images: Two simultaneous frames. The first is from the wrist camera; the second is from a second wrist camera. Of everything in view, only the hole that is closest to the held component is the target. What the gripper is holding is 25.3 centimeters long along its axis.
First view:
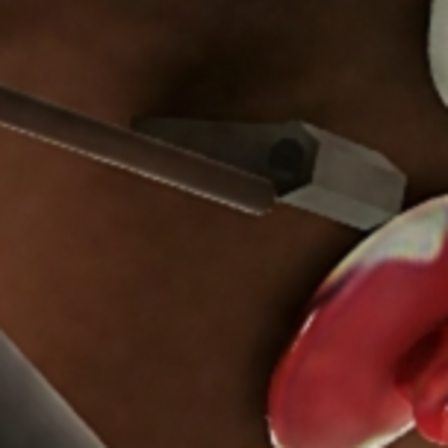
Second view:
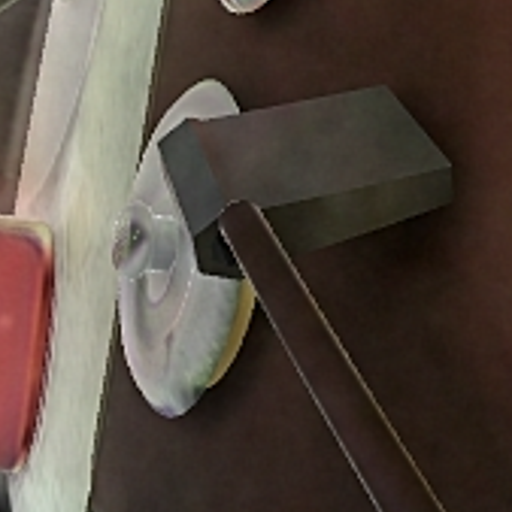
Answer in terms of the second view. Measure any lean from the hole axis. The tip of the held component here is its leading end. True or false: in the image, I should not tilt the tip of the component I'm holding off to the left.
True

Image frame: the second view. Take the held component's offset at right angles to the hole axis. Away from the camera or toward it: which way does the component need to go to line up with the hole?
away

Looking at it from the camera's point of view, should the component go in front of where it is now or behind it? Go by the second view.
behind

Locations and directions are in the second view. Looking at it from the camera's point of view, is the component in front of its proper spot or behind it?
front
